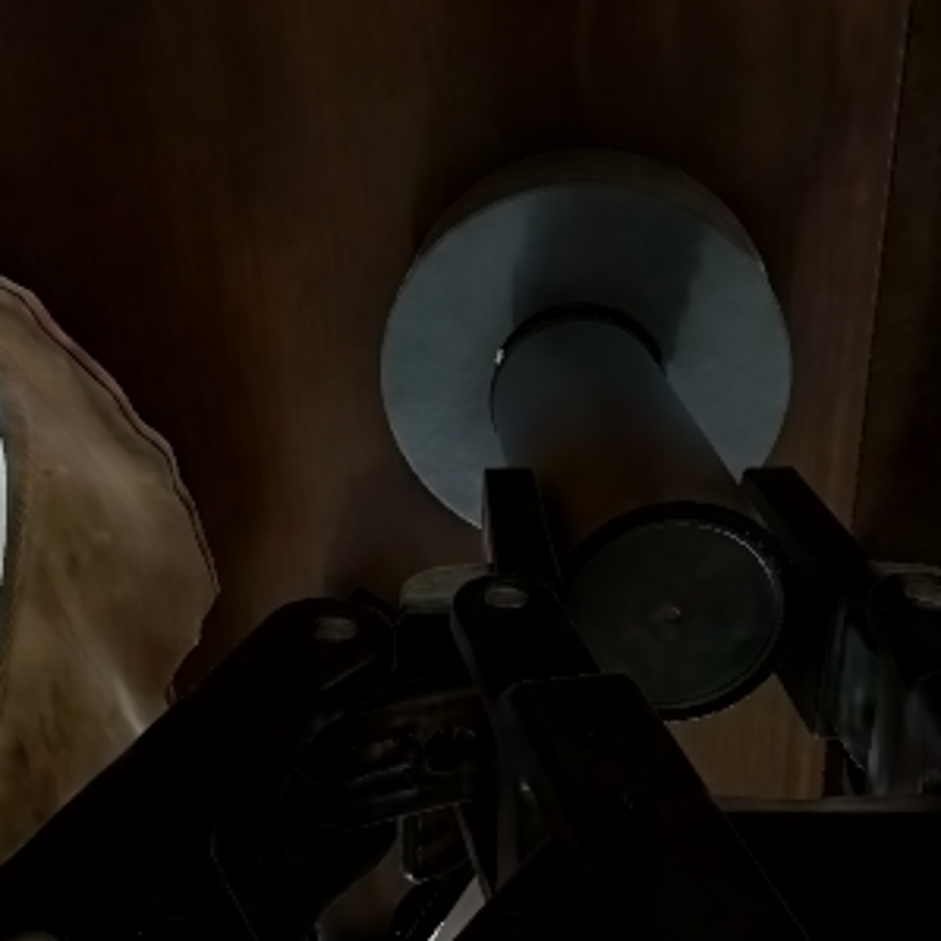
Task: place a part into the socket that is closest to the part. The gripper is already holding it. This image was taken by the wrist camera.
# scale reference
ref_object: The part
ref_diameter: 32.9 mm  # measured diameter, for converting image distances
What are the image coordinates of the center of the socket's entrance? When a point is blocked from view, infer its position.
[579, 383]
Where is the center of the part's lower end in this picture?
[575, 396]
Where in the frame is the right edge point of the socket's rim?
[667, 387]
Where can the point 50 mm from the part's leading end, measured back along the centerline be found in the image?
[626, 512]
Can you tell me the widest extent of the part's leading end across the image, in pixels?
174 px
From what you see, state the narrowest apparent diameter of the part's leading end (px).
158 px
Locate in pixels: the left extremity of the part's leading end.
[488, 398]
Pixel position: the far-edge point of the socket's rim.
[575, 459]
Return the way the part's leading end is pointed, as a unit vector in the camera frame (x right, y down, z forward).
[0.00, -0.37, 0.93]
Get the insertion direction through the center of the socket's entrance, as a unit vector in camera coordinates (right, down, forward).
[0.17, -0.43, 0.89]
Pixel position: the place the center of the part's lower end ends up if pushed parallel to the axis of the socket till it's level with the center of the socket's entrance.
[575, 384]
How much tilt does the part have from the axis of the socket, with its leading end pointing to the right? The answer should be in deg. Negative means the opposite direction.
-10
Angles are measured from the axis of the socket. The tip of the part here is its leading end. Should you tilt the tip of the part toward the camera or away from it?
toward
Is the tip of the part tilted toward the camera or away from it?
away
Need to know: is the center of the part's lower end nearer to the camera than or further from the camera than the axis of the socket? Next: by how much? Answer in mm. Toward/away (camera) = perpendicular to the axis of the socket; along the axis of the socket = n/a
0 mm
